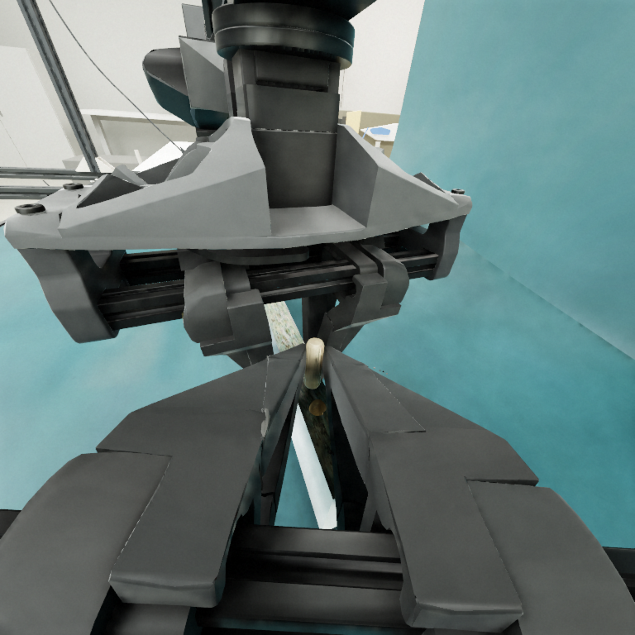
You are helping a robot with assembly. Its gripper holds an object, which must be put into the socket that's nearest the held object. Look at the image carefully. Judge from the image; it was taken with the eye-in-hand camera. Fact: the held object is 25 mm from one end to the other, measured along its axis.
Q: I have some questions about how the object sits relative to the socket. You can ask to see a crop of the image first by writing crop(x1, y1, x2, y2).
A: crop(260, 320, 380, 440)
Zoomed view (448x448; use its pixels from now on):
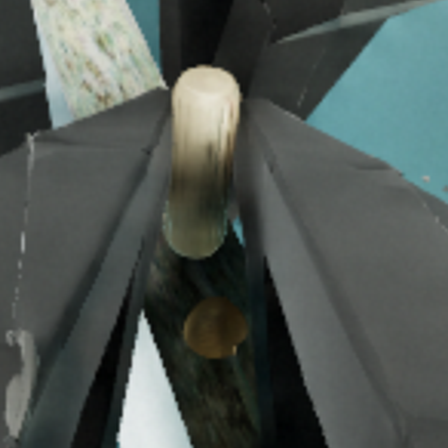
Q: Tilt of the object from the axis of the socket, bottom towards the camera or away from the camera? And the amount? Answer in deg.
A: towards, 13 deg
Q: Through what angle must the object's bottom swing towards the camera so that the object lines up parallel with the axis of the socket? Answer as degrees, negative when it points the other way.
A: -13
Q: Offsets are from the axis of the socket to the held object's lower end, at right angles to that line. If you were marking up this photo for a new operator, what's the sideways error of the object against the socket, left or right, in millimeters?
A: Left, 3.8 mm
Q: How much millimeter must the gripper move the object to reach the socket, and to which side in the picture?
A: 3.8 mm to the right
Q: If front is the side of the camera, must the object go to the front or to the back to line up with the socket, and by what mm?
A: To the front, 9.5 mm.
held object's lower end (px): (193, 243)
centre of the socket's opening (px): (215, 326)
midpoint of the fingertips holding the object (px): (209, 103)
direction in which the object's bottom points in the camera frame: [-0.08, 0.90, 0.44]
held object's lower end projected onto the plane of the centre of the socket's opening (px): (192, 257)
